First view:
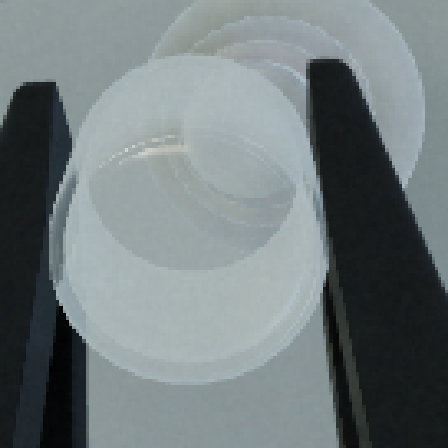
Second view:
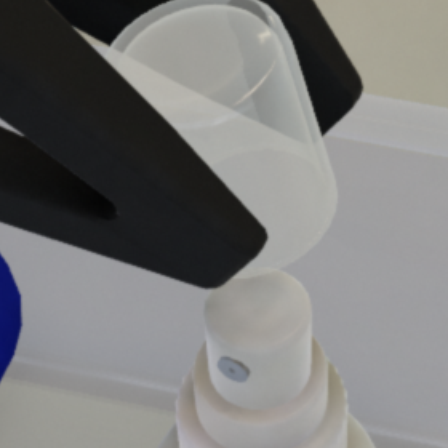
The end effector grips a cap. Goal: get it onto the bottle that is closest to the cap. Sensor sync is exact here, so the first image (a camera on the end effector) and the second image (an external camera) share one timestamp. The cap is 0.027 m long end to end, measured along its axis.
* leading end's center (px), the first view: (192, 169)
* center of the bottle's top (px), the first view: (250, 129)
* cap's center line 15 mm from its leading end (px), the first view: (190, 215)
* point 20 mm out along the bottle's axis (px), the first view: (231, 138)
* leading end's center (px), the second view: (252, 210)
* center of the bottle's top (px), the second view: (257, 305)
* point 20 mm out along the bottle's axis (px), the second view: (252, 203)
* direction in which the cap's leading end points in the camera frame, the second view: [0.18, 0.64, 0.74]
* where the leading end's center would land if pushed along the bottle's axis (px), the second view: (254, 272)
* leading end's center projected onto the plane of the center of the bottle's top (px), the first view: (207, 161)
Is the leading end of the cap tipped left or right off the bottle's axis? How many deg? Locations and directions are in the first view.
6° left
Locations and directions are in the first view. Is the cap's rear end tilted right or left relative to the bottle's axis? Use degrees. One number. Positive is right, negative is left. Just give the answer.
6
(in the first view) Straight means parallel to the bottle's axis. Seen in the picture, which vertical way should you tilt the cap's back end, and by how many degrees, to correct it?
Up, 11°
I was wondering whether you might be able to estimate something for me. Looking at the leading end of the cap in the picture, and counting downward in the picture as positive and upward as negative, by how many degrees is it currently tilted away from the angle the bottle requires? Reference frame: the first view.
-11°
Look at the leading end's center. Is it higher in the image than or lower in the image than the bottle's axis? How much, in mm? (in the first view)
3 mm lower
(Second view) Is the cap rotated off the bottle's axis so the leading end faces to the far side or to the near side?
near side
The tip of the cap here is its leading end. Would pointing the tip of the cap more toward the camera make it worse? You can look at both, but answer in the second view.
Yes
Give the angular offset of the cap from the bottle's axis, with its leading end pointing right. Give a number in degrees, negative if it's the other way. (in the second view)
12
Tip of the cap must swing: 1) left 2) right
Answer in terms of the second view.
1
